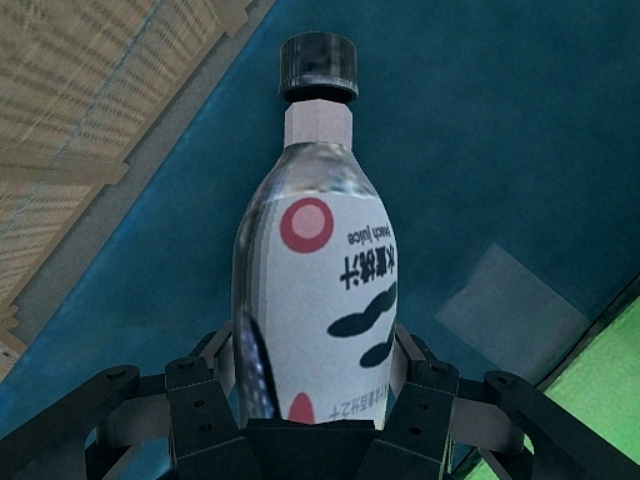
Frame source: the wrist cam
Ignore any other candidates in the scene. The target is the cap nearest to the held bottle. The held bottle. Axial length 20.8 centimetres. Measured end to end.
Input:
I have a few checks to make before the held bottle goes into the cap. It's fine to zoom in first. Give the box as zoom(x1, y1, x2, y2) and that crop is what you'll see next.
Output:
zoom(100, 80, 480, 460)
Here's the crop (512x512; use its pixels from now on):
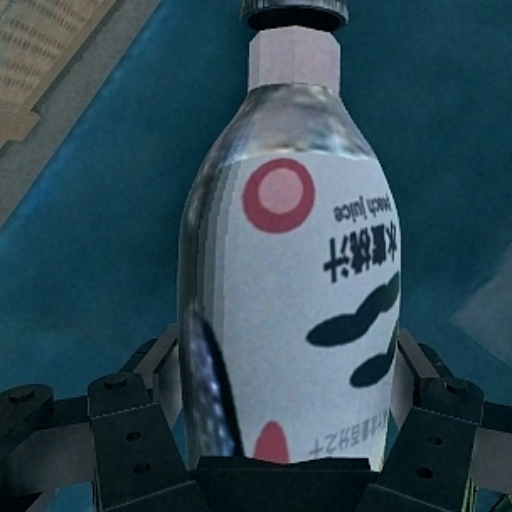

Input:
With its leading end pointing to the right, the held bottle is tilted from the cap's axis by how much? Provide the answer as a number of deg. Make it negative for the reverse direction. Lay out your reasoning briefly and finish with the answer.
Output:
Leading end at (294, 44)
50 mm back along its center line: (291, 205)
If it were straight, that would be at (293, 205)
The difference has a component of 2.4 px to the left
At about 3.15 px/mm, that's 2.4 / 3.15 = 0.8 mm
Its rear end leans asin(0.8 / 50) = 1° that way, so its leading end points to the right
Answer: 1

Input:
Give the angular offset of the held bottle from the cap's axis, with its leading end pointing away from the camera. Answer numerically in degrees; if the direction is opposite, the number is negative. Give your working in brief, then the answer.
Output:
If it were straight, the held bottle would be seen about 75° from end-on
It's seen about 70° from end-on
Its rear end leans 75 - 70 = 5° nearer to the camera, so its leading end points further from the camera
Answer: 5
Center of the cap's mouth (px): (293, 23)
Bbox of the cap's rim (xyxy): [247, 7, 340, 36]
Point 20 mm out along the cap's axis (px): (293, 88)
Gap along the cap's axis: 7.0 mm
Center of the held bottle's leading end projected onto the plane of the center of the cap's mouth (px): (295, 20)
